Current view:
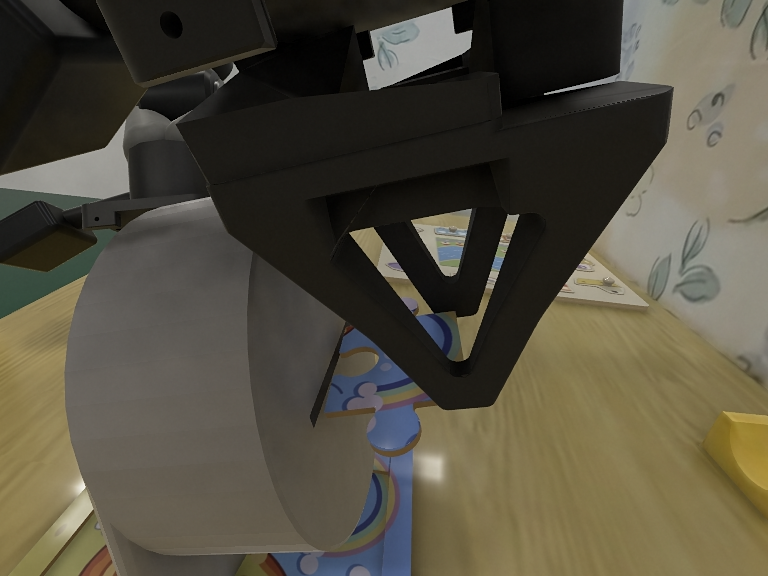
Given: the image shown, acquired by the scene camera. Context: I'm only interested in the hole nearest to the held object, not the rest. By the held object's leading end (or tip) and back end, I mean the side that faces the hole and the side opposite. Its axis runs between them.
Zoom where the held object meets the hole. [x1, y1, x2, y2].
[180, 196, 560, 576]
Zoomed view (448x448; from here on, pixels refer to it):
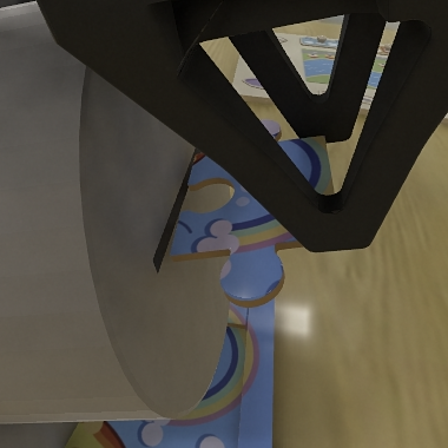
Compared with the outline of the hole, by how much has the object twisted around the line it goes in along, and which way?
Anticlockwise, 6°.
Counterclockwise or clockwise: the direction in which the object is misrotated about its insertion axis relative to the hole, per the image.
counterclockwise
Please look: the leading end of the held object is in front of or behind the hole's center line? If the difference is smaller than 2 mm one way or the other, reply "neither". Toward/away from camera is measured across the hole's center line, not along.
in front
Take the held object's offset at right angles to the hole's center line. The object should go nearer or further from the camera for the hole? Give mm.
Further, 11 mm.
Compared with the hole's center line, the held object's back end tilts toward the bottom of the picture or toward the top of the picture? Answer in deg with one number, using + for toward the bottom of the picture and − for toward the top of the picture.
-1
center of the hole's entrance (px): (187, 180)
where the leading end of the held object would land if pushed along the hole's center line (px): (177, 201)
